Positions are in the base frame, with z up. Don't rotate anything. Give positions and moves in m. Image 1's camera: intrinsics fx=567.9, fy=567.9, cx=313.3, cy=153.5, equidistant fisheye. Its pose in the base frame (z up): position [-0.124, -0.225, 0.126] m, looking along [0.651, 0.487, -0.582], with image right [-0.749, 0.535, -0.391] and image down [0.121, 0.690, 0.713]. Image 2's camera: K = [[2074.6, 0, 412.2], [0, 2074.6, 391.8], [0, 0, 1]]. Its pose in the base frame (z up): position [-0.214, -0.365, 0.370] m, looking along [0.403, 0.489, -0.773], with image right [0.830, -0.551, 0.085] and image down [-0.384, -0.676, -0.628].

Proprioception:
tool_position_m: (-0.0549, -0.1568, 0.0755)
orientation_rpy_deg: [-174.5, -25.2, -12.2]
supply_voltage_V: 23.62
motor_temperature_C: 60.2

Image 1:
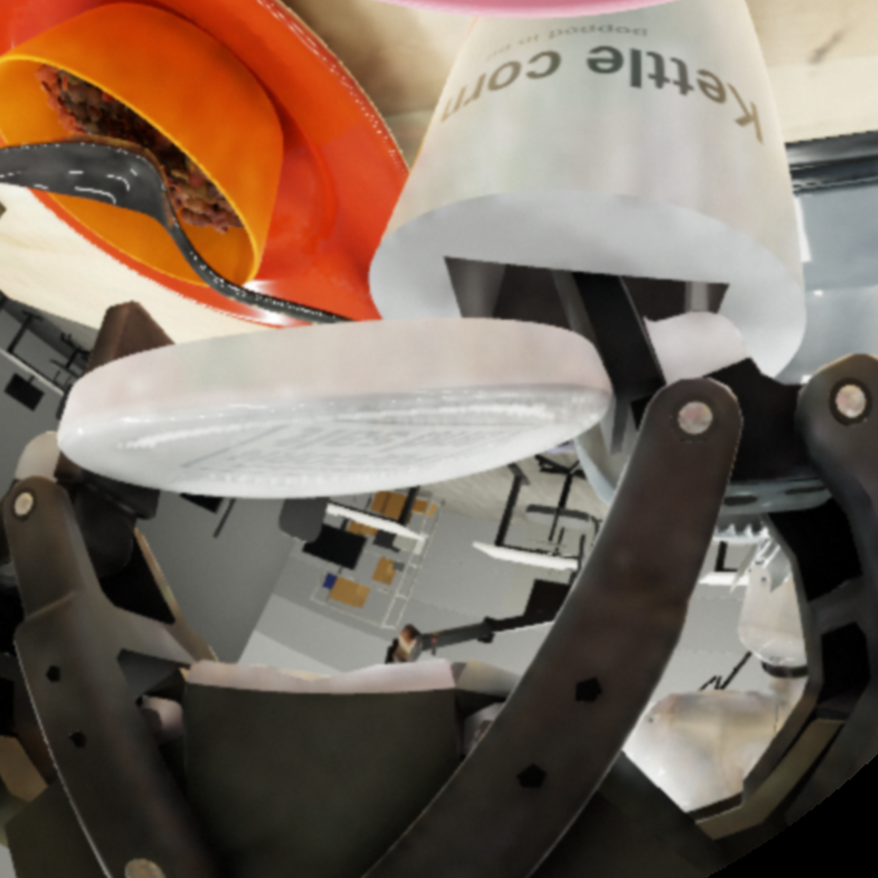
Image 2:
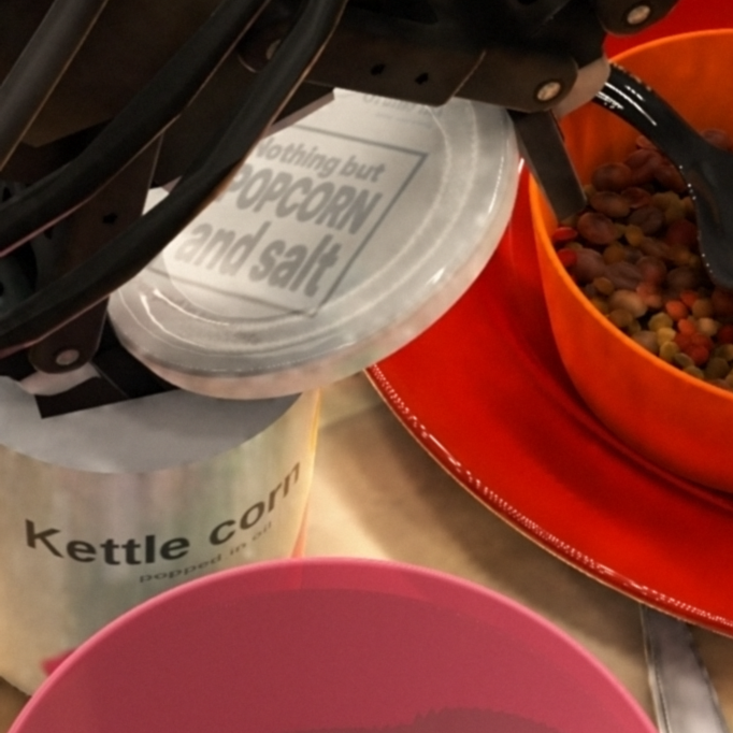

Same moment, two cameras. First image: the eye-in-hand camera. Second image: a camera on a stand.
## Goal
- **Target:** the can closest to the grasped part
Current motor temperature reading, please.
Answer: 60.2 C
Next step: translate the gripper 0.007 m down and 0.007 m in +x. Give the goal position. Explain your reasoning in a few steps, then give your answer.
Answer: Now at (-0.0549, -0.1568, 0.0755)
Move by (0.0070, 0.0000, -0.0070)
x: -0.0549 + 0.0070 = -0.0479
y: -0.1568 + 0.0000 = -0.1568
z: 0.0755 - 0.0070 = 0.0685
So: (-0.0479, -0.1568, 0.0685)
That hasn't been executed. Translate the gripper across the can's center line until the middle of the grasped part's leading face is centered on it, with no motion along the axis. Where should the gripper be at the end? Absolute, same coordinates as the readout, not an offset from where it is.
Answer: (-0.0831, -0.1401, 0.0755)
